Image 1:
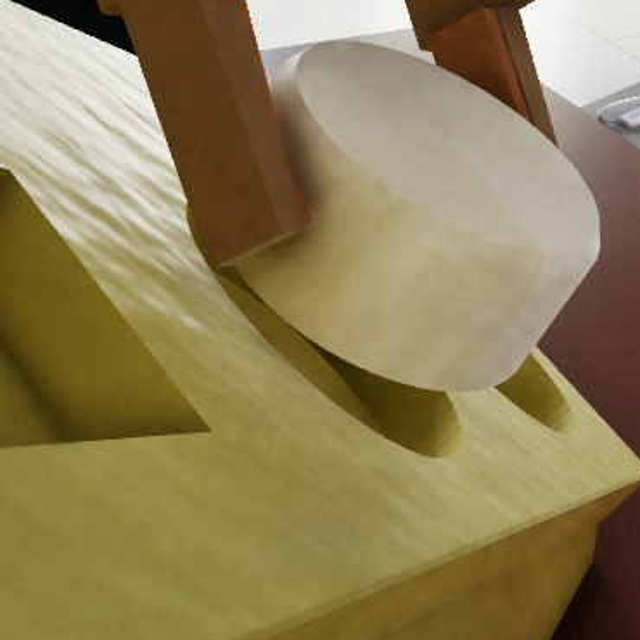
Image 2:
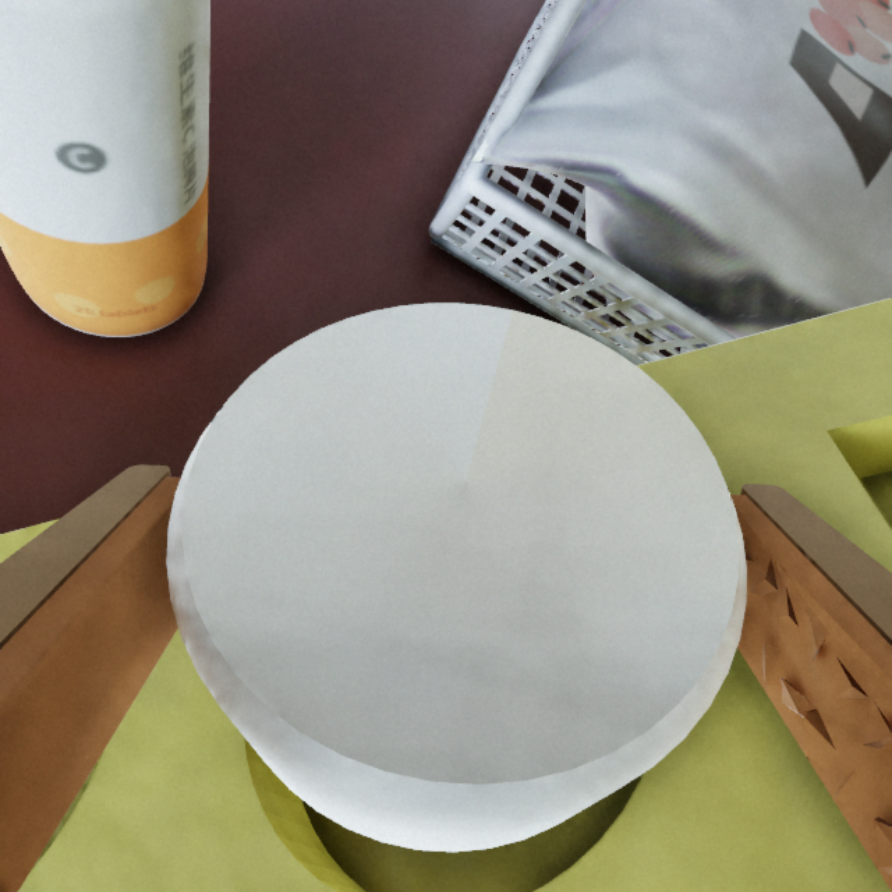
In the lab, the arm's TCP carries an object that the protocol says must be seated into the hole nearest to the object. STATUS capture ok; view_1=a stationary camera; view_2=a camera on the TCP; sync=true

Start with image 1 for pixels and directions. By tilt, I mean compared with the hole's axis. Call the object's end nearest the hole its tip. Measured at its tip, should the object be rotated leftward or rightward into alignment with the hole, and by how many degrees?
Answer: Leftward, 11°
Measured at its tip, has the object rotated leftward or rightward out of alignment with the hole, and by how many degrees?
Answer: Rightward, 11°
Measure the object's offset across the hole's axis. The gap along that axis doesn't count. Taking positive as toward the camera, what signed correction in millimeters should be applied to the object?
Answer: -5.1 mm
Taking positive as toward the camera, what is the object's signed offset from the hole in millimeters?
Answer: +5.1 mm
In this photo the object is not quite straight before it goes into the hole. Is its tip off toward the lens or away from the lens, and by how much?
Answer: Away from the lens, 18°
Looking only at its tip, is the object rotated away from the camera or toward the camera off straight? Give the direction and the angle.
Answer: Away from the camera, 18°
